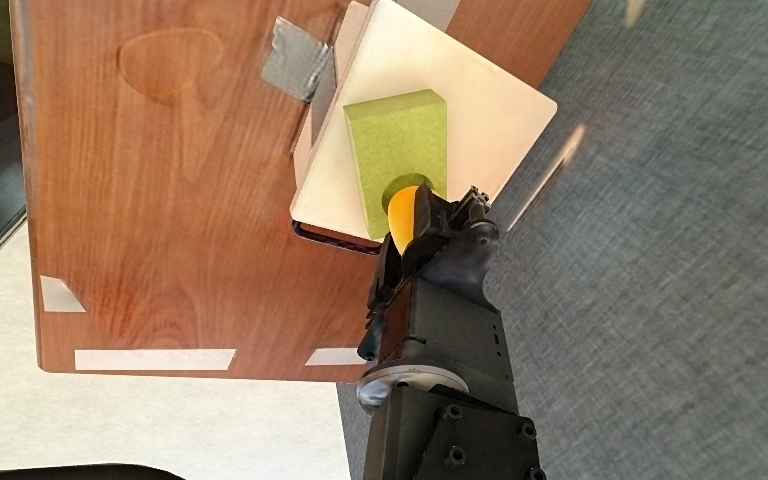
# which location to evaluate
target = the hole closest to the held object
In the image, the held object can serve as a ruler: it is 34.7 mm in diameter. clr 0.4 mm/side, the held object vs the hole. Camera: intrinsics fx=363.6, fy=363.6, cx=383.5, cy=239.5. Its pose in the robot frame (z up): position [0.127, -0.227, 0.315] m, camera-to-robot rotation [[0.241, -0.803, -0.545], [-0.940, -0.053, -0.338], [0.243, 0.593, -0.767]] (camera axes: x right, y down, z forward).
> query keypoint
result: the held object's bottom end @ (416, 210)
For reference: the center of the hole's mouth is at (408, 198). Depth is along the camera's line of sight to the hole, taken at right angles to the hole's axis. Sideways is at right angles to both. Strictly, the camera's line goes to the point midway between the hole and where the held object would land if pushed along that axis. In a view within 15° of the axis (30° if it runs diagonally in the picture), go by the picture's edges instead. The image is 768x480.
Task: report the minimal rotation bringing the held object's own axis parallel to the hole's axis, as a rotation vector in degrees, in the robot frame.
[18, 5, 0]
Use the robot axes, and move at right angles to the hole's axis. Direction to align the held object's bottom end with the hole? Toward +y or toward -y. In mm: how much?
0 mm
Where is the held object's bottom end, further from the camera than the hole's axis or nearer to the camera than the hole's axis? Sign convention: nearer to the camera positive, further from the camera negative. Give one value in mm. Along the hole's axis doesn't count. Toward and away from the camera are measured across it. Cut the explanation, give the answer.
0
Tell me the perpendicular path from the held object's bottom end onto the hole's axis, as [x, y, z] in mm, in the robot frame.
[-0.5, 0.5, 0.0]
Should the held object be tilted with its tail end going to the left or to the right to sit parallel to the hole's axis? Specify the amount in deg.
17° right
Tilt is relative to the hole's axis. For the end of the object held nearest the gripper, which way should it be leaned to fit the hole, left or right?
right
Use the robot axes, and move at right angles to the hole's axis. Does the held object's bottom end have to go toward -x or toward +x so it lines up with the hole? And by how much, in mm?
0 mm
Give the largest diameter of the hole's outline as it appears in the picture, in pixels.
56
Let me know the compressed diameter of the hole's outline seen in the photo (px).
45
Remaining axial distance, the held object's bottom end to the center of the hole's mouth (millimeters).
15 mm
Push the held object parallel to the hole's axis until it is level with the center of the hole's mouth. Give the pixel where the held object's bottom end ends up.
(409, 197)
